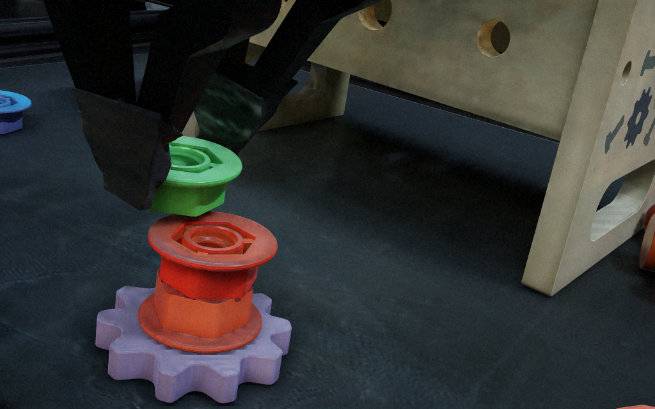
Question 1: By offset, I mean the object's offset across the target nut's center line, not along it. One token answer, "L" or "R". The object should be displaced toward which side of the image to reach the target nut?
R

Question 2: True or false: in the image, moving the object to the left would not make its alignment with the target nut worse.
False

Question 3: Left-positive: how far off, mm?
11 mm

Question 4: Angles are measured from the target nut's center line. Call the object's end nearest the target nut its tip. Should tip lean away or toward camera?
toward

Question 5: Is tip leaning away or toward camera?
away

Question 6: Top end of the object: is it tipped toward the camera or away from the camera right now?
toward

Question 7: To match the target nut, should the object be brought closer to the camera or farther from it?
Closer

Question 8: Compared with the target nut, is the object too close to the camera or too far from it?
Too far
